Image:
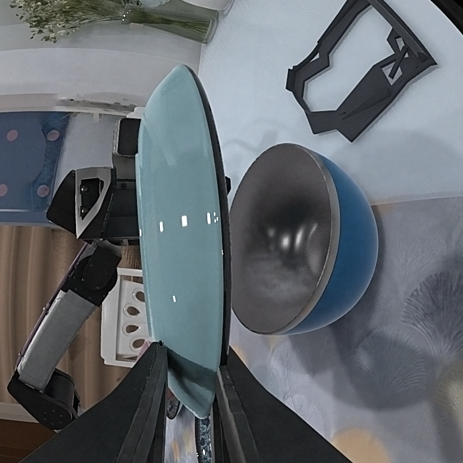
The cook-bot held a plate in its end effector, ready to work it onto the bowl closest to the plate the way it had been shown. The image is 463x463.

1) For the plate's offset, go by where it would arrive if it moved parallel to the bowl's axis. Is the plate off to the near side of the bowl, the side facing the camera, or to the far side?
near
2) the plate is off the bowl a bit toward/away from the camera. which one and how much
toward, 6.8 mm
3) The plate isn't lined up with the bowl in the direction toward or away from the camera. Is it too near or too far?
Too near
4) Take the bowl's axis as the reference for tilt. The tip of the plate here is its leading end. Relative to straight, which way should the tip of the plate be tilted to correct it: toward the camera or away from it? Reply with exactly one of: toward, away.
away
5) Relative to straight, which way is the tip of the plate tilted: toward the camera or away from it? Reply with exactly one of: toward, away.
toward
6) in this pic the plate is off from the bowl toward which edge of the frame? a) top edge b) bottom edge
b
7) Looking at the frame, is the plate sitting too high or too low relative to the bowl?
Too low
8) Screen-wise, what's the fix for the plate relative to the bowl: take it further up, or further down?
Take it further up on the screen.
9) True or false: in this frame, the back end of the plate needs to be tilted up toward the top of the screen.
True
